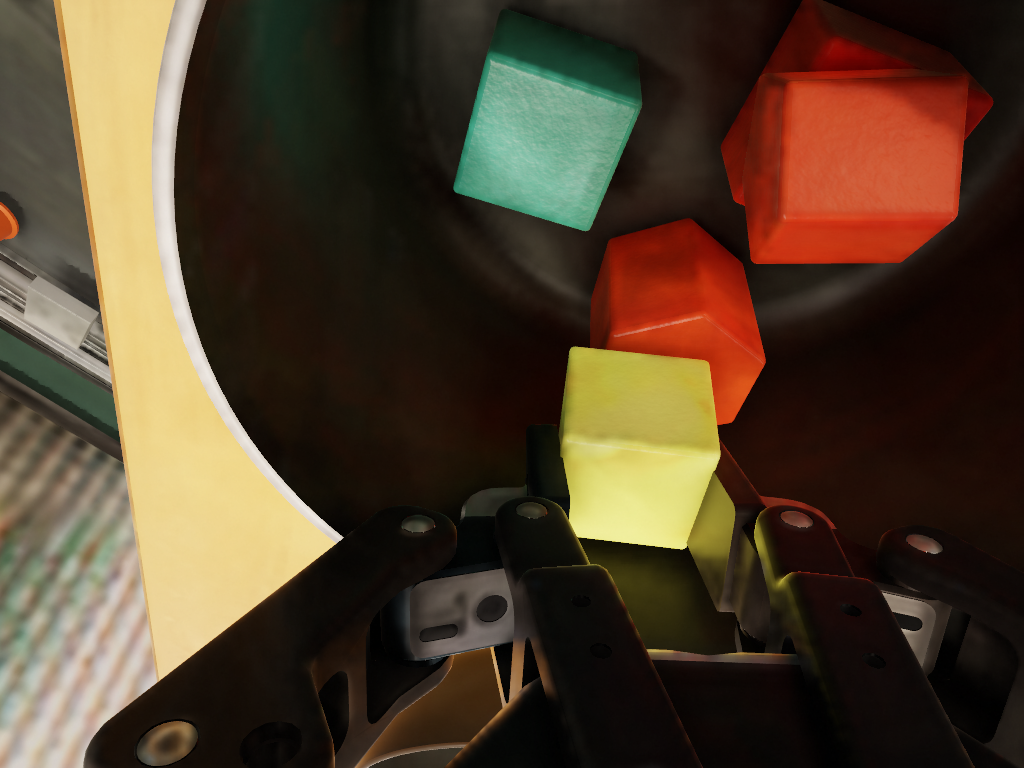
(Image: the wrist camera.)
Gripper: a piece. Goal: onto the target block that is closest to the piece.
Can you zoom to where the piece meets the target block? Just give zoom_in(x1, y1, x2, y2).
zoom_in(430, 200, 860, 630)
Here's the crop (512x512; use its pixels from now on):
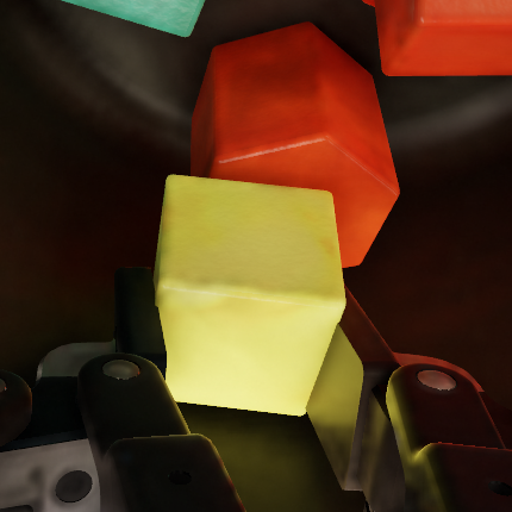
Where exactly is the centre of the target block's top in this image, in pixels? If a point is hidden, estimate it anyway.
(291, 216)
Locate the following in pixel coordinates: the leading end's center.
(235, 242)
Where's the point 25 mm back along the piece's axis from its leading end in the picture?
(236, 342)
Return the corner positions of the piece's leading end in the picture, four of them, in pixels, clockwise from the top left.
(167, 170), (333, 187), (296, 305), (151, 289)
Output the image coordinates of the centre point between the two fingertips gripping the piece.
(225, 316)
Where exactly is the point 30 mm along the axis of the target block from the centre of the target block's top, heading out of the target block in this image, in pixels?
(304, 334)
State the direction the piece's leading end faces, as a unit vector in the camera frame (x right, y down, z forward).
[0.11, -0.69, 0.72]
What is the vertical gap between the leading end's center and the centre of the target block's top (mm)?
7 mm
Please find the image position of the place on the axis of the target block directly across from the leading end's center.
(294, 240)
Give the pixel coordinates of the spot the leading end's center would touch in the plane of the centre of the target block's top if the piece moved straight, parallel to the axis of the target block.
(235, 217)
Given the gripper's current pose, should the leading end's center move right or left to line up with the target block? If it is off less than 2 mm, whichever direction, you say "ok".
right
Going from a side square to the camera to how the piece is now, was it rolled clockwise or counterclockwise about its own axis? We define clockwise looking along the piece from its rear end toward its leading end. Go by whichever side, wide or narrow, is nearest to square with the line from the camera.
clockwise
